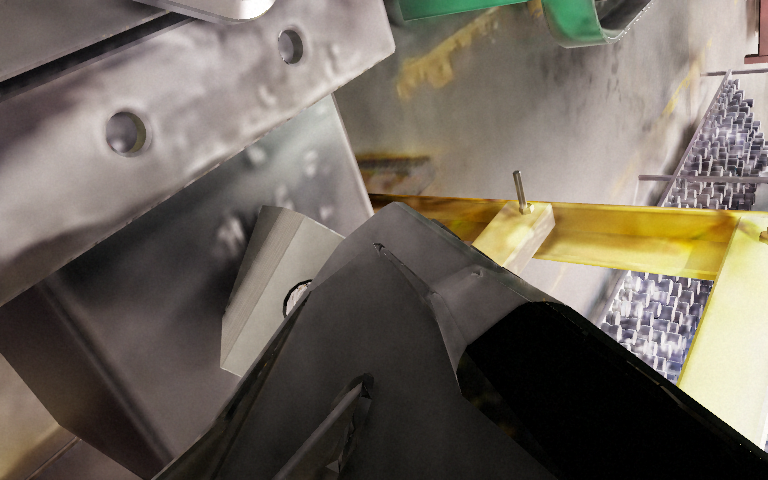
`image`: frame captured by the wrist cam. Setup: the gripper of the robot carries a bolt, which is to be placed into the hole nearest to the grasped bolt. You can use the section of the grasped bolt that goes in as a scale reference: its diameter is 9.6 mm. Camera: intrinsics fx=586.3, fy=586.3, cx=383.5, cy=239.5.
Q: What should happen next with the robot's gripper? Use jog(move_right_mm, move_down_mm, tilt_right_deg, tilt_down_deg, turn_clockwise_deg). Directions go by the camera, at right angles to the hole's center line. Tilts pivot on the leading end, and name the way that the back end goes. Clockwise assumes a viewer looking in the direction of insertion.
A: jog(0.4, 0.3, -9, 11, 0)
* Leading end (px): [311, 309]
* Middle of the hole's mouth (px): [312, 308]
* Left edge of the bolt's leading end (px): [284, 310]
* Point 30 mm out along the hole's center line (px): [342, 352]
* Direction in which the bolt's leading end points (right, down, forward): [-0.40, 0.10, 0.91]
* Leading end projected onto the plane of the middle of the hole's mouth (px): [309, 306]
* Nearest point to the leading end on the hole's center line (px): [313, 310]
